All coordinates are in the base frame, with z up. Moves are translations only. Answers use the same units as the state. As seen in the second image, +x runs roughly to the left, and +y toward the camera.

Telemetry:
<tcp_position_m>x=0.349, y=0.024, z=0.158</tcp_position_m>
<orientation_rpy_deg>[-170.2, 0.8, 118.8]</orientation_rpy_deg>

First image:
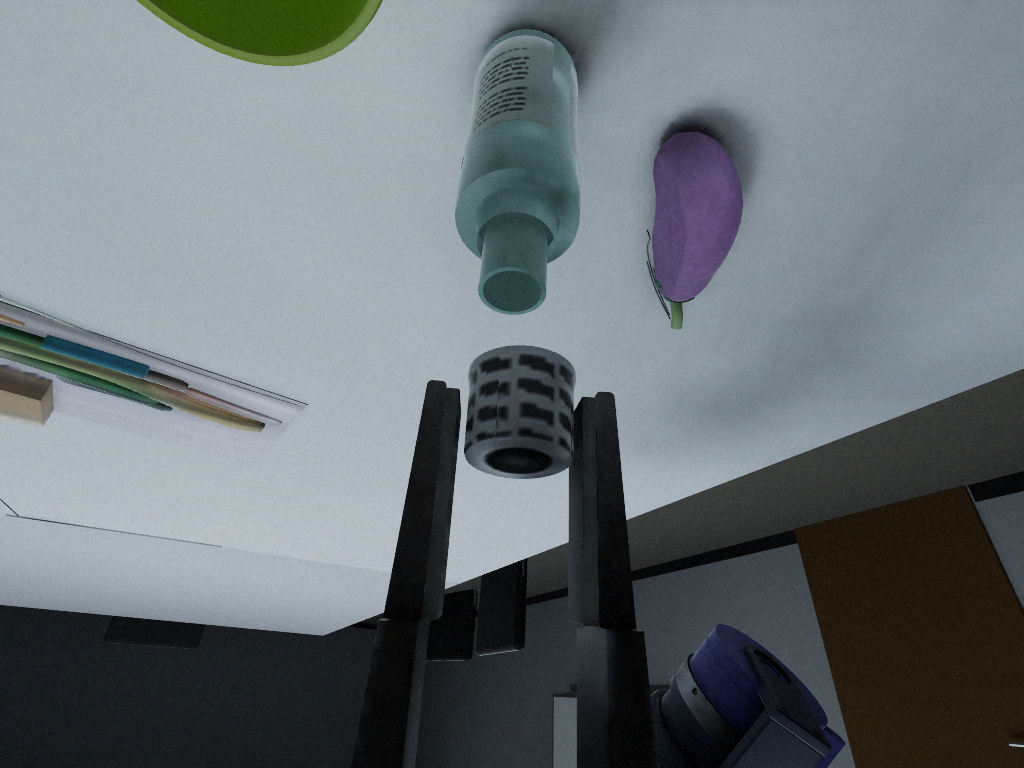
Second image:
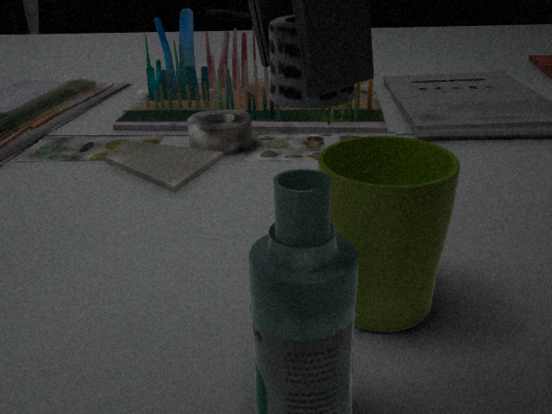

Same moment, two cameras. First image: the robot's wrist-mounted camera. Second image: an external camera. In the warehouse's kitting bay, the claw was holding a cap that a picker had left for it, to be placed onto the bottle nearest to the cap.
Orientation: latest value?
[-170.2, 0.8, 118.8]
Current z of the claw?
0.158 m
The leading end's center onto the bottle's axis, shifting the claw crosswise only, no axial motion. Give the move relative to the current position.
x=0.004, y=-0.002, z=0.000
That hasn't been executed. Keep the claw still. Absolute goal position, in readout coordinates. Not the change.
x=0.349, y=0.024, z=0.158
